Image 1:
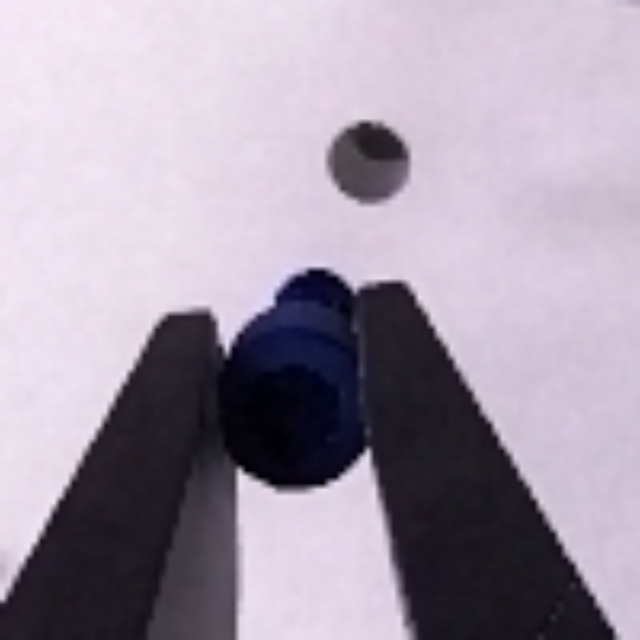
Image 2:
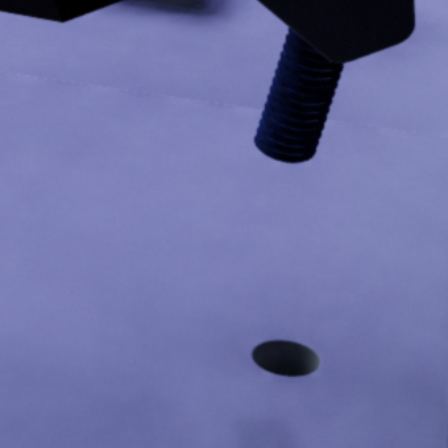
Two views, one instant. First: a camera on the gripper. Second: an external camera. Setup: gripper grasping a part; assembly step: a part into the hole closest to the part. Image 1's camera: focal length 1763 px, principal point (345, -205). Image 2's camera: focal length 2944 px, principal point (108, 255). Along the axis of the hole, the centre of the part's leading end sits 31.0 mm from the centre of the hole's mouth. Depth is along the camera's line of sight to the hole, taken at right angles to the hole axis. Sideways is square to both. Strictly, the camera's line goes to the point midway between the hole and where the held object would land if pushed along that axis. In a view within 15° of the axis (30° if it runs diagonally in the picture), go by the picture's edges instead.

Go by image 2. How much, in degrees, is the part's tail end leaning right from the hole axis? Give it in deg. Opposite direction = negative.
+8
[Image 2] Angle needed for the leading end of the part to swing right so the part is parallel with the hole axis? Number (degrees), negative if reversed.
+8
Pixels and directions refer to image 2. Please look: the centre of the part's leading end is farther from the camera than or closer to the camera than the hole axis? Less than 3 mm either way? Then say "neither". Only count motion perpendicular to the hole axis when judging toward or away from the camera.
neither
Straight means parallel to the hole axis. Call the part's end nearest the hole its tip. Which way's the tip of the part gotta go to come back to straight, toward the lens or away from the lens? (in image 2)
Toward
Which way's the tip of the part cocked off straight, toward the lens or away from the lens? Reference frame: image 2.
Away
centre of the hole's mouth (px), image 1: (369, 163)
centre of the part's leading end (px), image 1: (316, 310)
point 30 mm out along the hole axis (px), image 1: (326, 265)
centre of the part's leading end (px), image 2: (284, 146)
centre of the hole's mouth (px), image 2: (286, 357)
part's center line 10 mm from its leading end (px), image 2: (305, 82)
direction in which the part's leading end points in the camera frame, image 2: [-0.23, 0.80, 0.56]
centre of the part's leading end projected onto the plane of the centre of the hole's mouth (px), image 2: (256, 352)
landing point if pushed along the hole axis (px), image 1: (362, 198)
